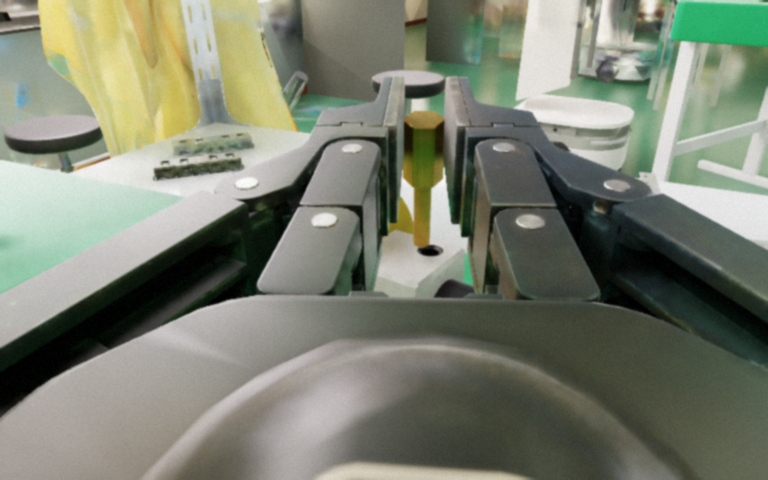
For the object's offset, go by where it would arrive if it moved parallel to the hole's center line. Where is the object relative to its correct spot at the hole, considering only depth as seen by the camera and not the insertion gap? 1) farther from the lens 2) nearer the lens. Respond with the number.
2
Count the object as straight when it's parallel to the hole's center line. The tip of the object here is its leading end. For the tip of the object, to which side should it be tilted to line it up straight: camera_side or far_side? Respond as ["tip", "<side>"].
["tip", "camera_side"]
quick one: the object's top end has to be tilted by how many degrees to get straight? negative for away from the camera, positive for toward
-10.9°
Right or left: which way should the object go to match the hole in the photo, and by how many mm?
Right, 2.7 mm
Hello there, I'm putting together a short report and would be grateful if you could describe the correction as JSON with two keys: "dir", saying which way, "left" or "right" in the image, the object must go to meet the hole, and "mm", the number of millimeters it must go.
{"dir": "right", "mm": 2.7}
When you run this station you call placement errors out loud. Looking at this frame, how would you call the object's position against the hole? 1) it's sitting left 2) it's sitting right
1
